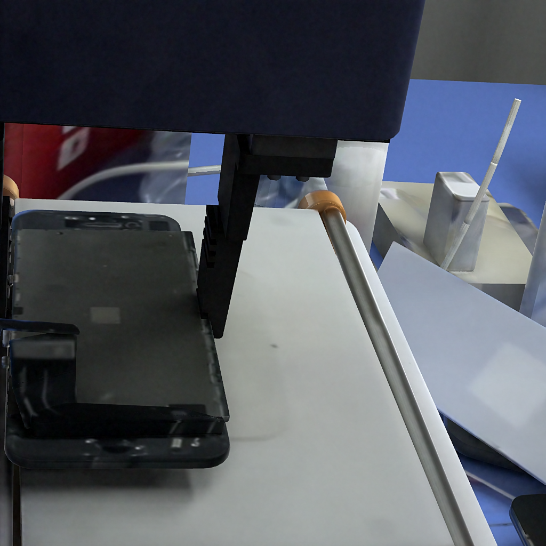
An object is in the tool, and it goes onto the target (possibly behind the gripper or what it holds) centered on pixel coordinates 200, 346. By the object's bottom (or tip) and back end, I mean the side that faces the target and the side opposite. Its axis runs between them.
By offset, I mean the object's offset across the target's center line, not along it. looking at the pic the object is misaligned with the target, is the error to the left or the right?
to the left

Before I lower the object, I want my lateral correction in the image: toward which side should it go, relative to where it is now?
The right.

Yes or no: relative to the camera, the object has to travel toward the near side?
No

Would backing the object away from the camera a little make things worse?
No

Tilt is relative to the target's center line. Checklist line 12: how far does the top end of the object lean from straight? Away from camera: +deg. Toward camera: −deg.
-2°

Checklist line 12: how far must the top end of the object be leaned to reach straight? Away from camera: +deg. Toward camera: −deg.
2°

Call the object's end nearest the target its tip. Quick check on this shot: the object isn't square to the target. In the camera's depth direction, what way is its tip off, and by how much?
Away from the camera, 2°
